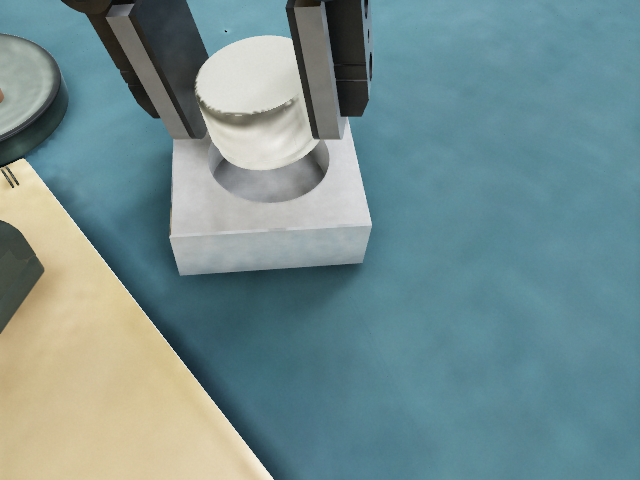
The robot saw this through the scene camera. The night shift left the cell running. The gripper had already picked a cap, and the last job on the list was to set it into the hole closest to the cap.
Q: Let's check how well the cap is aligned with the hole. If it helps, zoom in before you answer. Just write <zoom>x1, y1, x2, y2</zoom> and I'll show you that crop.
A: <zoom>160, 10, 410, 260</zoom>
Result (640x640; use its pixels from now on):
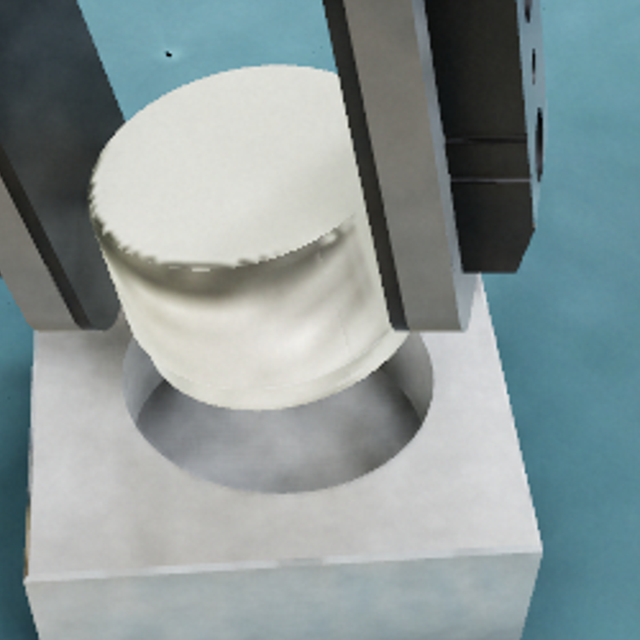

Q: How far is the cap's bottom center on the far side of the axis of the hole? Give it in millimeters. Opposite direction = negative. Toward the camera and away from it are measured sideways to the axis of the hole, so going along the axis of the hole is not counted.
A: 4.0

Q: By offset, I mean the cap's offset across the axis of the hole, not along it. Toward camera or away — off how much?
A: 4.0 mm away from the camera.

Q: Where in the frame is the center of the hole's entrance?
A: (279, 372)

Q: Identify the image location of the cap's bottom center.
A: (283, 304)

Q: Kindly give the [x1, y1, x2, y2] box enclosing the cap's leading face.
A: [145, 208, 423, 412]

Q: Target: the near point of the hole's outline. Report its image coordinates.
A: (280, 493)

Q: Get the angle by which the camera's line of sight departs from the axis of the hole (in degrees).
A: 44 deg

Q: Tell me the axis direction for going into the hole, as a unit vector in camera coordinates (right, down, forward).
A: [-0.07, 0.57, 0.82]

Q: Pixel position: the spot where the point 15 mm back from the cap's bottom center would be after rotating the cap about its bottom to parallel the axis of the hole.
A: (283, 188)

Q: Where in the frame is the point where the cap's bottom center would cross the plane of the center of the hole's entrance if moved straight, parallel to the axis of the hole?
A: (283, 346)

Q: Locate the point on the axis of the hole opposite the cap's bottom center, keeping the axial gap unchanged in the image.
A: (279, 331)
